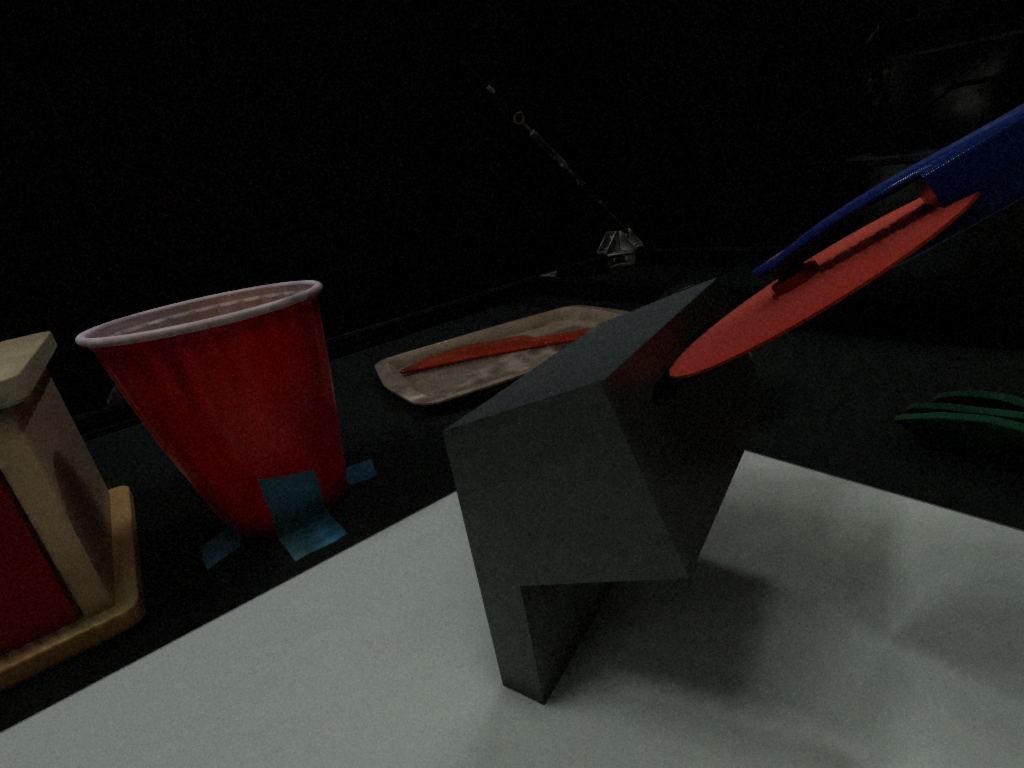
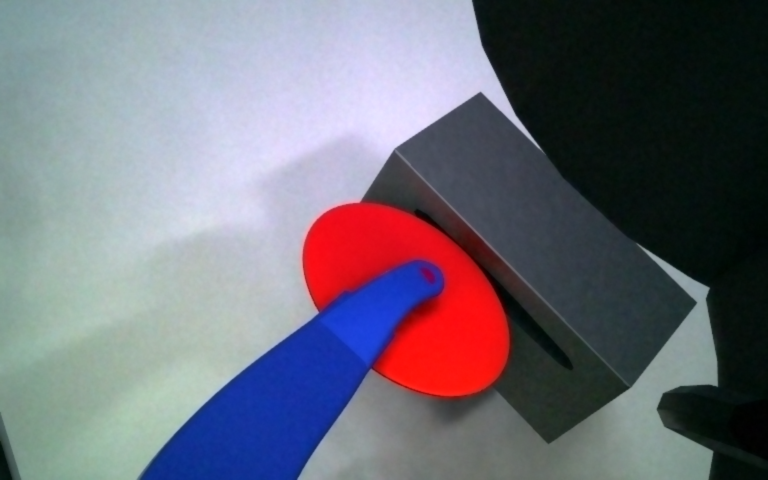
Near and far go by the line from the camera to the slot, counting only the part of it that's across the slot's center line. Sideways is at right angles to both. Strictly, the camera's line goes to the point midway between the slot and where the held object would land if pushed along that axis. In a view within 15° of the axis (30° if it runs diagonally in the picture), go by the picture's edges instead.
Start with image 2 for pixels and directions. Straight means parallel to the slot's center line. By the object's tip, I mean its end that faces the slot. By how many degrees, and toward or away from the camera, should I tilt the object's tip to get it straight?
13 degrees, toward the camera.
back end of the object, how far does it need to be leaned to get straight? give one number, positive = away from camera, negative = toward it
+13°
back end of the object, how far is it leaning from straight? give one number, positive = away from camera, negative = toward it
-13°
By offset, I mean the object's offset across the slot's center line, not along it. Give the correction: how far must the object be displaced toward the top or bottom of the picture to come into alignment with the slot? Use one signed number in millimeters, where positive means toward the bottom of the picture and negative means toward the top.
+18.8 mm
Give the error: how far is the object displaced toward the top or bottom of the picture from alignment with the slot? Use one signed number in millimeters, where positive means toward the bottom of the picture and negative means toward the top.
-18.8 mm
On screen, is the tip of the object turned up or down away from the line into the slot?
up
